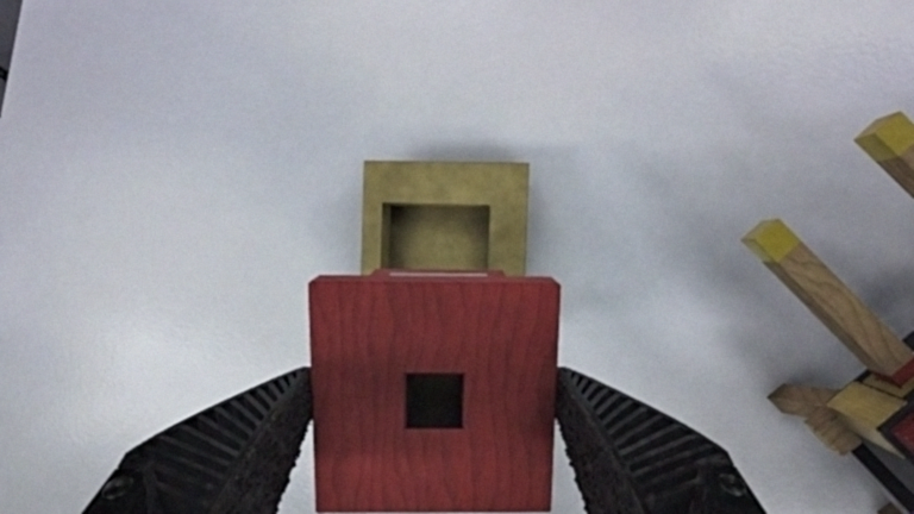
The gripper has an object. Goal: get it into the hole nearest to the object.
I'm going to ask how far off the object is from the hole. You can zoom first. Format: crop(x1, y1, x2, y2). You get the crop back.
crop(280, 100, 650, 470)
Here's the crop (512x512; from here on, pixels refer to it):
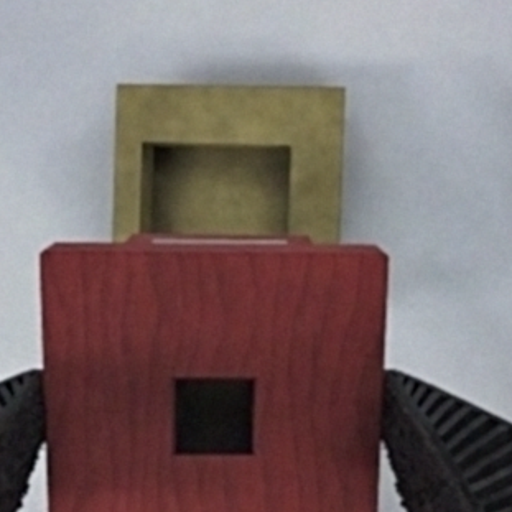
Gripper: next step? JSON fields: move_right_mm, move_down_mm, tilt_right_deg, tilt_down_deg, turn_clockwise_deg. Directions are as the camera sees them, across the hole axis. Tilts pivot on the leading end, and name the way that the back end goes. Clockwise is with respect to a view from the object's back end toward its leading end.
{"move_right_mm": -8.6, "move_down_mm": -30.2, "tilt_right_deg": -7, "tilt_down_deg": -7, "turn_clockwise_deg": 1}
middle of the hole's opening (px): (213, 218)
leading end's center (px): (219, 320)
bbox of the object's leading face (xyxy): [130, 233, 309, 403]
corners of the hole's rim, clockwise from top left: (141, 141), (291, 145), (286, 297), (137, 290)
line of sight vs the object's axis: 17 degrees
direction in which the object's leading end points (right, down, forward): [-0.02, -0.14, 0.99]
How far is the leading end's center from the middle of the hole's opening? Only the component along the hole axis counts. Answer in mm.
Can't tell exactly when looking along the axis: probably 35 to 60 mm. A look from the side would settle it.
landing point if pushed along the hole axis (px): (236, 300)
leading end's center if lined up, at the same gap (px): (192, 222)
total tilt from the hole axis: 10 degrees
